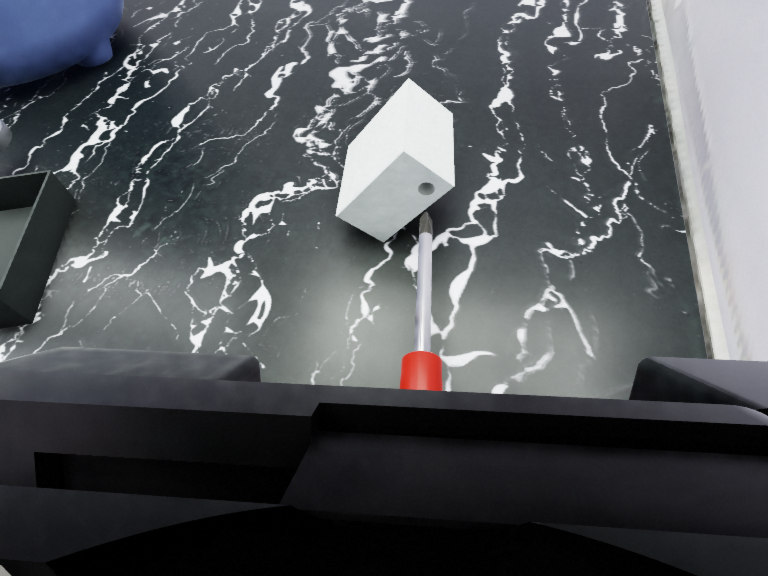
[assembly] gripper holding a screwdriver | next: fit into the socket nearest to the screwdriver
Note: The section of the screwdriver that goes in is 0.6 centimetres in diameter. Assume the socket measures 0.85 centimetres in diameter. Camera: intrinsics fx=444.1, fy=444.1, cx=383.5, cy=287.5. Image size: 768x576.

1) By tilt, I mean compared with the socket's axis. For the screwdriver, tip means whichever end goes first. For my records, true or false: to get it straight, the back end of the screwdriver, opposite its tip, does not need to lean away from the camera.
False
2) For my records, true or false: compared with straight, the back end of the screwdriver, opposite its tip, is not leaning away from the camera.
True
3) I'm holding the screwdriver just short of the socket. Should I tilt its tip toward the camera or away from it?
Toward the camera.
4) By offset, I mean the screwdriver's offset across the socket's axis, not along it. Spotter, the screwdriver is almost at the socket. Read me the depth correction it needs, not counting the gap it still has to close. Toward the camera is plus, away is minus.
-3 mm
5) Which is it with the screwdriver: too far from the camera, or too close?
Too close to the camera, 3 mm.
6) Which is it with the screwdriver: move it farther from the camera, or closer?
Move it farther from the camera, 3 mm.
